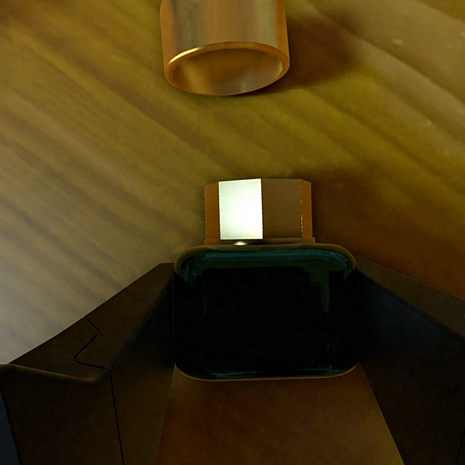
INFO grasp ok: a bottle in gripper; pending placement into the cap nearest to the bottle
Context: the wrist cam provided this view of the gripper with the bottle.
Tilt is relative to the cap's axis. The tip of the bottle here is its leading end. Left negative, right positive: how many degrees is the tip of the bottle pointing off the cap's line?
3.6°
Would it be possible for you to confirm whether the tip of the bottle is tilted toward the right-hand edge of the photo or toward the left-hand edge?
It is tilted toward the right-hand edge.
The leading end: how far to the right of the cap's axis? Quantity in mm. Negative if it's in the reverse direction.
5.1
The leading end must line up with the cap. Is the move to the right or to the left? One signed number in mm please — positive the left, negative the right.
5.1
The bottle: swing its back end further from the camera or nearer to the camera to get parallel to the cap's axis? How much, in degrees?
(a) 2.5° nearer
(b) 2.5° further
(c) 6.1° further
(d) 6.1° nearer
a
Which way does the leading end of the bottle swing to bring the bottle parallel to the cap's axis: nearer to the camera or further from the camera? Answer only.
Further
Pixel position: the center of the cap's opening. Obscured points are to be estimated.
[227, 73]
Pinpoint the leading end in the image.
[257, 182]
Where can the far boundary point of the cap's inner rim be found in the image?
[230, 93]
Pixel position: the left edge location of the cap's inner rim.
[172, 79]
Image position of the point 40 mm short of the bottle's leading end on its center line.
[261, 348]
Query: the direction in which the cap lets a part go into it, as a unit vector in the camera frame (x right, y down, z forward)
[-0.08, -0.99, 0.06]
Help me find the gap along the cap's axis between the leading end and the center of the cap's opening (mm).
27.3 mm
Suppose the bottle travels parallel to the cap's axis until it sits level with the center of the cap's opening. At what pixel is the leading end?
[248, 72]
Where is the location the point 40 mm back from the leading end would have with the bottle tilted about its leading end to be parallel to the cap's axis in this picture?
[272, 350]
